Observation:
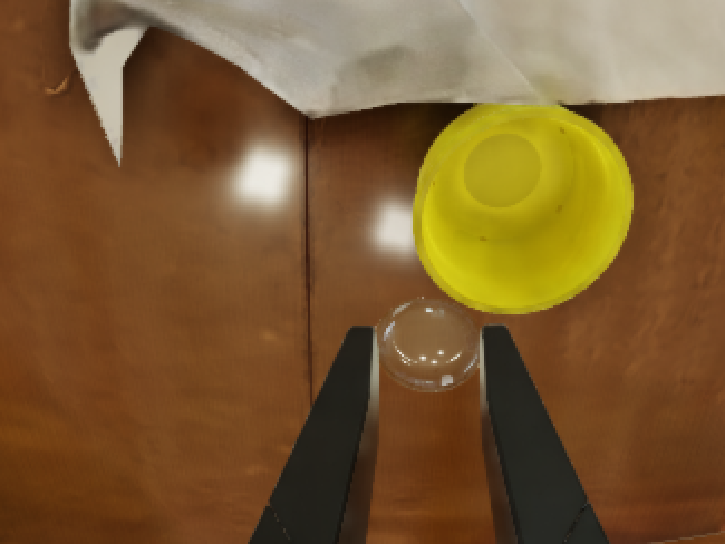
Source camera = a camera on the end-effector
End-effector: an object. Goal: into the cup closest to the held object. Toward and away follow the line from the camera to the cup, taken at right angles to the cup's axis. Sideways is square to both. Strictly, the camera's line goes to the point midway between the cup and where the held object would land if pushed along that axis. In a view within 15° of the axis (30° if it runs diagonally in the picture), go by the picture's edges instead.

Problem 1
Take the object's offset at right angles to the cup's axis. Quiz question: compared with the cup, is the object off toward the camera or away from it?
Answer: Toward it

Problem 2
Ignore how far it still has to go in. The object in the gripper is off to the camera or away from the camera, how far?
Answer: To the camera, 18.8 mm.

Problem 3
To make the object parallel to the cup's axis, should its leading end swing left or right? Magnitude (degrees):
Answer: Left, 3°
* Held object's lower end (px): (428, 336)
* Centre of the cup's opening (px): (526, 218)
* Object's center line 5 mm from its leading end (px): (429, 353)
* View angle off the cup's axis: 29°
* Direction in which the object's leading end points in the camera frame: [-0.05, -0.43, 0.90]
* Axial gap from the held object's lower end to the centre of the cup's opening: 63.0 mm
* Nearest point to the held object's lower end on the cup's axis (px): (601, 359)
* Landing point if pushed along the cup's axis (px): (400, 194)
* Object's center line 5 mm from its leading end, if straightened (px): (431, 353)
